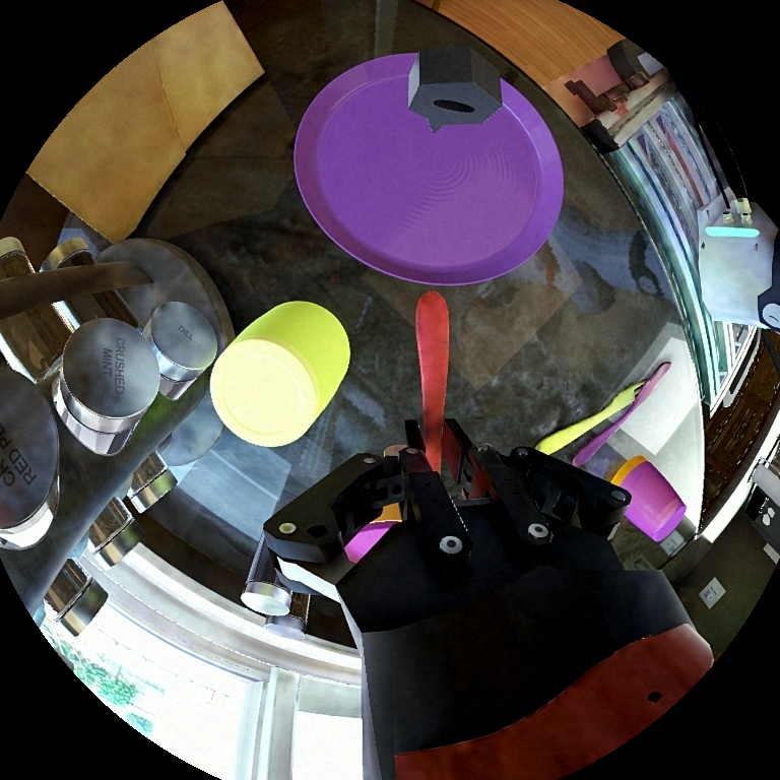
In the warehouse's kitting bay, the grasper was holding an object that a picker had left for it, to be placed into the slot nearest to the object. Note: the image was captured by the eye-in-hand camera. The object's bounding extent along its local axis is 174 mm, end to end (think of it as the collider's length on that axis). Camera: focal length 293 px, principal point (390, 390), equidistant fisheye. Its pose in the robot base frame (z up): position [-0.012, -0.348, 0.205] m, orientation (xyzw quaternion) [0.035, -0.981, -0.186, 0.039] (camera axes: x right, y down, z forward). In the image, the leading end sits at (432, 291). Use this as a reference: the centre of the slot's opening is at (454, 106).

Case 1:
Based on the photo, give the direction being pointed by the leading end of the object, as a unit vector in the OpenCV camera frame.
[0.00, -0.98, -0.19]

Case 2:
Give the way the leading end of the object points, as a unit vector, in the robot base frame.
[0.07, -0.98, -0.18]

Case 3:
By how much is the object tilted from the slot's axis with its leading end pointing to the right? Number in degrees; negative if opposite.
-4

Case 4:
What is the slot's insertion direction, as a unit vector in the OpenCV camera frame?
[0.03, -0.93, -0.37]

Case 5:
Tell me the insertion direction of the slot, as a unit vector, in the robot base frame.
[0.05, -1.00, 0.00]

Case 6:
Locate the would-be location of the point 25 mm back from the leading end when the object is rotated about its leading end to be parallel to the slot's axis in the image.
(429, 335)

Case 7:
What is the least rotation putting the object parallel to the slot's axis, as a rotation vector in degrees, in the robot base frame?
[-11, -1, -1]

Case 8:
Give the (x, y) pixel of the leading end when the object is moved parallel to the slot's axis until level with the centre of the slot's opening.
(437, 105)

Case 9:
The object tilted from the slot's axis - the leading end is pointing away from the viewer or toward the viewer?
away

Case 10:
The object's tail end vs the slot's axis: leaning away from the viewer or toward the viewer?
toward

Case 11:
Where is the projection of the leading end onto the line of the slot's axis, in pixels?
(450, 292)
